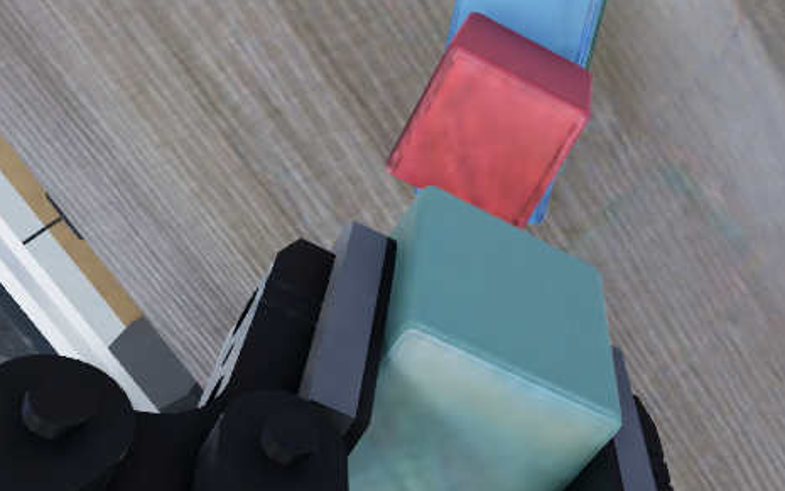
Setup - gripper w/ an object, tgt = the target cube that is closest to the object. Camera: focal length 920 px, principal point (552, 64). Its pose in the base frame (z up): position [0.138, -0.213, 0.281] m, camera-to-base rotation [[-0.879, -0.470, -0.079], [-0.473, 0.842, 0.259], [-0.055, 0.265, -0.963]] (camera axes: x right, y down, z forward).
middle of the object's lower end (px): (462, 297)
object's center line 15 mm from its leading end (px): (456, 372)
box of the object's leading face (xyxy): [323, 175, 605, 403]
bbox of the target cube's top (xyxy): [382, 41, 591, 242]
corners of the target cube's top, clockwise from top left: (451, 41), (591, 115), (517, 242), (382, 172)
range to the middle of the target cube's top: 17.2 cm
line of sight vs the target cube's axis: 21.7 deg
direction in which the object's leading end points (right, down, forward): [-0.03, -0.43, 0.90]
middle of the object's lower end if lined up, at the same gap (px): (449, 243)
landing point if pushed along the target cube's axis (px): (494, 187)

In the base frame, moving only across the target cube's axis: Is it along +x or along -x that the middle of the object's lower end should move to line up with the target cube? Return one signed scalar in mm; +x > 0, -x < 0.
5

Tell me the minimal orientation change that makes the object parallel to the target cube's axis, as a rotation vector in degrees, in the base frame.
[7, 9, 0]

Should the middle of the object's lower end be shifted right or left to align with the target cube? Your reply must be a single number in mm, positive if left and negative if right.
4

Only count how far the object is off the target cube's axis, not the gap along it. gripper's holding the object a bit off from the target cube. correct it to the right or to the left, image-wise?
to the left

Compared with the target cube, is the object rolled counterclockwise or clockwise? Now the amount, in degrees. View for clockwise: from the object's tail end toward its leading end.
5.2 deg clockwise

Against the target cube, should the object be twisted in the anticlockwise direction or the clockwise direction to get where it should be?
anticlockwise

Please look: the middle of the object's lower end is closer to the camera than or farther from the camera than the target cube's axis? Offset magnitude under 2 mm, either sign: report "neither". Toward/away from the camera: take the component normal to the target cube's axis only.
farther

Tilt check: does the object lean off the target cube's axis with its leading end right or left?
left

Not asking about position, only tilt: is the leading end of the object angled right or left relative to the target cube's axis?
left

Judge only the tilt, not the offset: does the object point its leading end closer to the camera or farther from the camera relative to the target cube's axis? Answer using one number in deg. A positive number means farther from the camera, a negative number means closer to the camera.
-8.2

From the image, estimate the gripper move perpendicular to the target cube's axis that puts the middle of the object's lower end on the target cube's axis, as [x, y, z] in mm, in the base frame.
[5.5, -6.7, 0.0]
